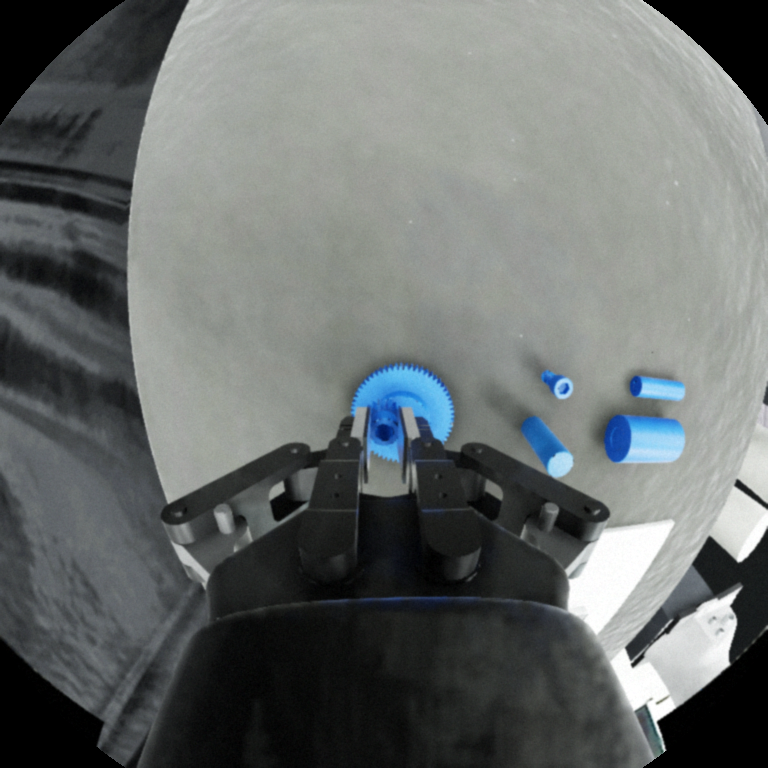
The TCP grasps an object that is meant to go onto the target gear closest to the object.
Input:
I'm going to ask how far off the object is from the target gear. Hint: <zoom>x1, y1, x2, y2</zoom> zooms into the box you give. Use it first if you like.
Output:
<zoom>310, 310, 470, 470</zoom>
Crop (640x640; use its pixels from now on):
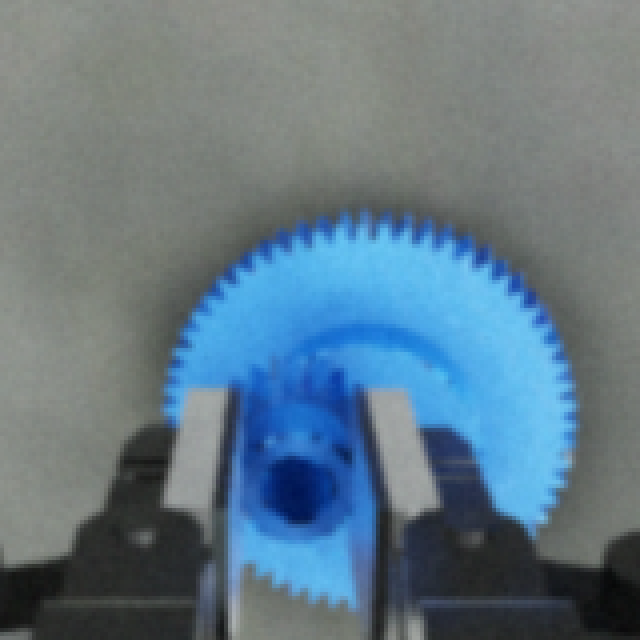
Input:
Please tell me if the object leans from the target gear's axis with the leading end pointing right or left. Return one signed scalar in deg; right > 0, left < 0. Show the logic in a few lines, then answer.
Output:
Leading end at (293, 426)
20 mm back along its center line: (297, 489)
If it were straight, that would be at (276, 487)
The difference has a component of 20.7 px right
At about 8.16 px/mm, that's 20.7 / 8.16 = 2.5 mm
Its back end leans asin(2.5 / 20) = 7° that way, so its leading end points left
Final answer: -7
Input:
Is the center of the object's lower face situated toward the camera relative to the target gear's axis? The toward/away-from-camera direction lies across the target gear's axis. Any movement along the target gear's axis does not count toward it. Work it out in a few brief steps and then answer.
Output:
Leading end at (293, 426), target gear at (364, 456)
Gap along the axis ≈ 2.6 mm
Pushed straight on, it lands at (295, 419)
Its miss has a component of 22.9 px toward the camera
Scale that way ≈ 6.6 px/mm
Offset = 22.9 / 6.6 = 3.5 mm
Final answer: Yes
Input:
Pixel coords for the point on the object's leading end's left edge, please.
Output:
(215, 414)
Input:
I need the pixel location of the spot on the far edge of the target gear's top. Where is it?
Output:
(343, 558)
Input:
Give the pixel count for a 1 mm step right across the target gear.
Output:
7.1
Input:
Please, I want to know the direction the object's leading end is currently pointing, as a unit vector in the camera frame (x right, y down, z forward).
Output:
[-0.03, -0.29, 0.96]
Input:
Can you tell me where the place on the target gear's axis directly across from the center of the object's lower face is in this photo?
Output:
(363, 464)
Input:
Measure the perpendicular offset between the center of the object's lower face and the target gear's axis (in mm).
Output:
11.0 mm
